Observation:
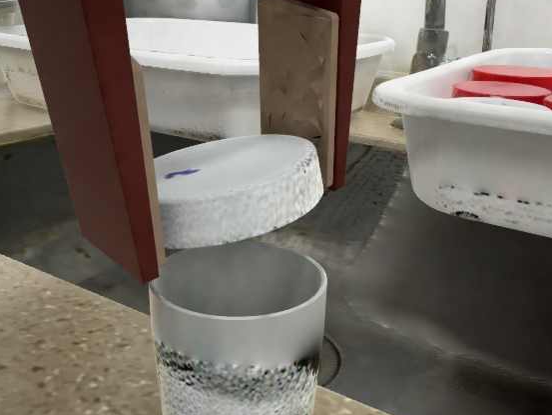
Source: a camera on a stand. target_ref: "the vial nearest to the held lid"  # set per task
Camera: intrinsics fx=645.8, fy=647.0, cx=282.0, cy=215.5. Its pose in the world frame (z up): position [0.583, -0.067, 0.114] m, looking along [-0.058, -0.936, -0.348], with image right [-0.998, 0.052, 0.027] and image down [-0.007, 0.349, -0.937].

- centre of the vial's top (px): (238, 274)
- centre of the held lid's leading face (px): (225, 206)
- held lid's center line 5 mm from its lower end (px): (221, 184)
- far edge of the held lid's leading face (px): (226, 177)
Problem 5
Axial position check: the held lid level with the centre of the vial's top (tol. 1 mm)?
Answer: no
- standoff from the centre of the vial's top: 15 mm
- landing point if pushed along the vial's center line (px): (226, 268)
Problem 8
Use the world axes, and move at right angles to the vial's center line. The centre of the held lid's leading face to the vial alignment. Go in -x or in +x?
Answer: -x
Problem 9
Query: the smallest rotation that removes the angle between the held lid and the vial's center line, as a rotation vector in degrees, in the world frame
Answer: [0, -12, 0]
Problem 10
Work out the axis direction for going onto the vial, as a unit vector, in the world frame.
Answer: [0.00, 0.00, -1.00]
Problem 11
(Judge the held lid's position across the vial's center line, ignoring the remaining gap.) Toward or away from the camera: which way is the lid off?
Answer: Away from the camera
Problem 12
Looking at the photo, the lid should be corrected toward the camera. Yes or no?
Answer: Yes
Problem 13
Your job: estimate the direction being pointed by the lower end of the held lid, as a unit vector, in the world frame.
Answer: [-0.20, 0.00, -0.98]
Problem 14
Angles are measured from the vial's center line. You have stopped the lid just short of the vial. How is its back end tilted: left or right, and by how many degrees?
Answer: Left, 12°
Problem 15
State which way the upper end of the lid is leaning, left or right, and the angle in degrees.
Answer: Left, 12 degrees
